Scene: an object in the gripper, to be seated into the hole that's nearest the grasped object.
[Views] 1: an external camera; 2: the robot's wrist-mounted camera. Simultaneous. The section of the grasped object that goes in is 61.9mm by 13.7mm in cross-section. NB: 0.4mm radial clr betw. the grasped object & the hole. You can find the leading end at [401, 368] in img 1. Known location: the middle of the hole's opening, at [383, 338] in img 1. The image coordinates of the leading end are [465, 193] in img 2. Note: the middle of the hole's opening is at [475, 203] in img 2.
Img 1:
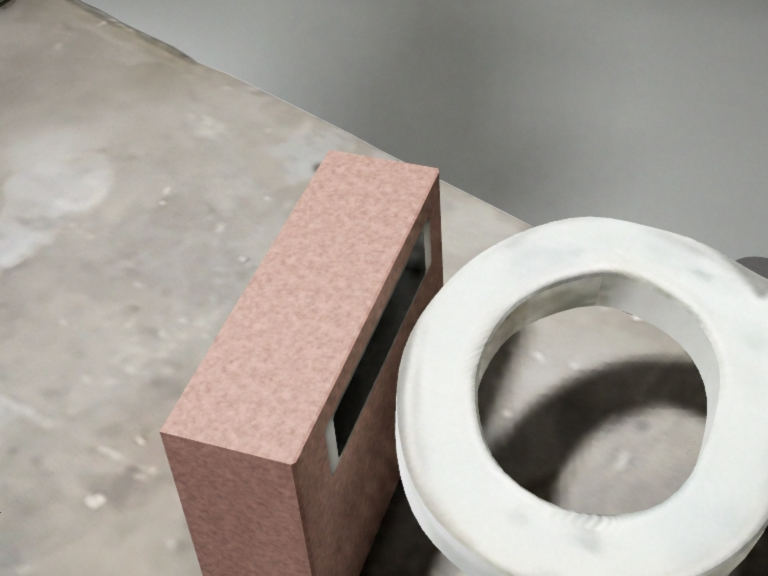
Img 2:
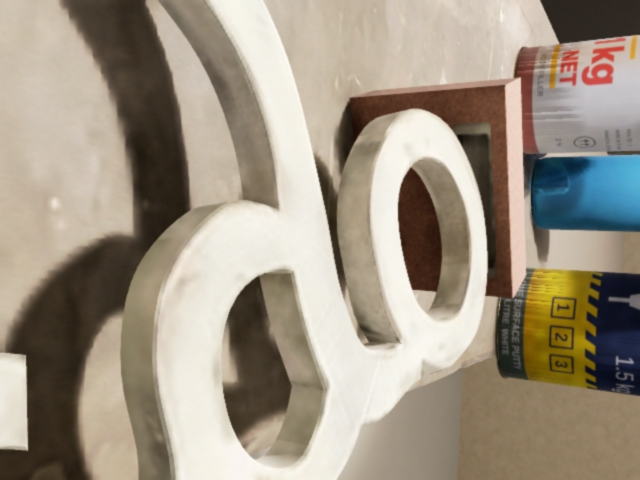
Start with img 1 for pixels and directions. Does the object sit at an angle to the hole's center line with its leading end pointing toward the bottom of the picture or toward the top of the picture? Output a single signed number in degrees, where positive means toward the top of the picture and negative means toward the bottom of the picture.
0
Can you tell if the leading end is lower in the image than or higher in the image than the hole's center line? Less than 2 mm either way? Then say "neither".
lower
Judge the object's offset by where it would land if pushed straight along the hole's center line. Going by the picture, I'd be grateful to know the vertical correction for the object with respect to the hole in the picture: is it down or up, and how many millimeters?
Up, 6 mm
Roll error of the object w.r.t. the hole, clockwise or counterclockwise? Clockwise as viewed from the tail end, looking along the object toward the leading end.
counterclockwise
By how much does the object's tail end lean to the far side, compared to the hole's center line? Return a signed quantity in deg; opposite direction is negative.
9
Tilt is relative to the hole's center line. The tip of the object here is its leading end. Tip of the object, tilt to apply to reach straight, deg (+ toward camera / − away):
-9°
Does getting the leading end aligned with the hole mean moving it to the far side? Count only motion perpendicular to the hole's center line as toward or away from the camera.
yes
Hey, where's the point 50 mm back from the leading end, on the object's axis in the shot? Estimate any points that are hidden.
[615, 417]
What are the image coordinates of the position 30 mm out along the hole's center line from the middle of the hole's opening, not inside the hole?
[507, 364]
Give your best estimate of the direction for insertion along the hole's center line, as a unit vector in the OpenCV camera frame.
[-0.94, -0.19, 0.28]
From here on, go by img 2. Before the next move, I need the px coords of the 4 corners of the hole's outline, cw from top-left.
[455, 134], [488, 133], [494, 268], [463, 266]
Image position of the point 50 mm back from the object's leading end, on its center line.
[414, 238]
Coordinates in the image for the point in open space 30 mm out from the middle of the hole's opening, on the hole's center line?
[455, 222]
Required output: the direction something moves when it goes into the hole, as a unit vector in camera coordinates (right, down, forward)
[0.48, -0.32, 0.82]
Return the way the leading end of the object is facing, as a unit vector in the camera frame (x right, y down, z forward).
[0.56, -0.40, 0.72]
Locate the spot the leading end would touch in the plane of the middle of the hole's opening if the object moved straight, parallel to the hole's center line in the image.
[469, 189]
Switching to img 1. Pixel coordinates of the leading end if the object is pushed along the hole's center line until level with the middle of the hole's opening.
[375, 363]
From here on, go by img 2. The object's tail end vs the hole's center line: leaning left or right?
left
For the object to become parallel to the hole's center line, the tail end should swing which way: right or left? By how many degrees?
right, 6°
